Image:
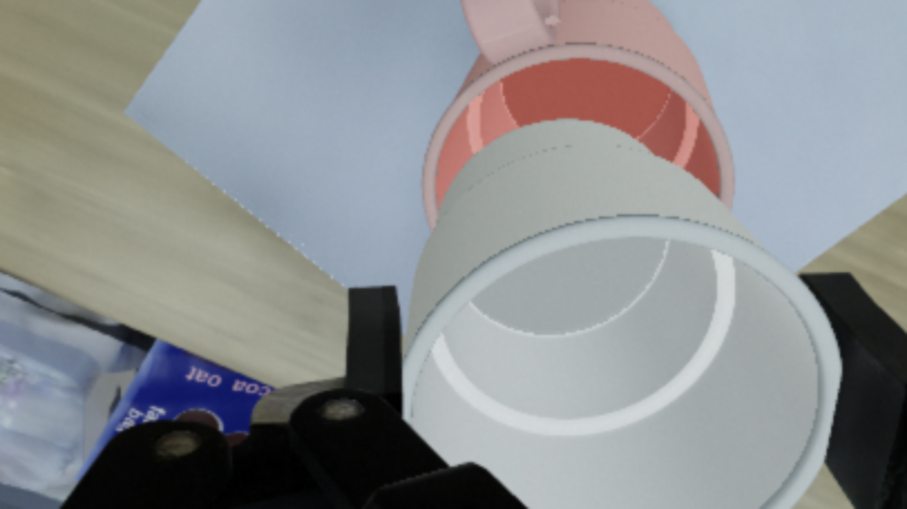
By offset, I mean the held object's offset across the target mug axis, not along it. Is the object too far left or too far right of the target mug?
left
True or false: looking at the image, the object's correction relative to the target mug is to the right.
True
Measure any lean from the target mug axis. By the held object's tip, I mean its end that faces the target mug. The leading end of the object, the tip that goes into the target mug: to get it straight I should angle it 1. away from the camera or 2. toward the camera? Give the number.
2
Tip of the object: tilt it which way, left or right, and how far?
10° to the right
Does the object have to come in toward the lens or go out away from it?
in
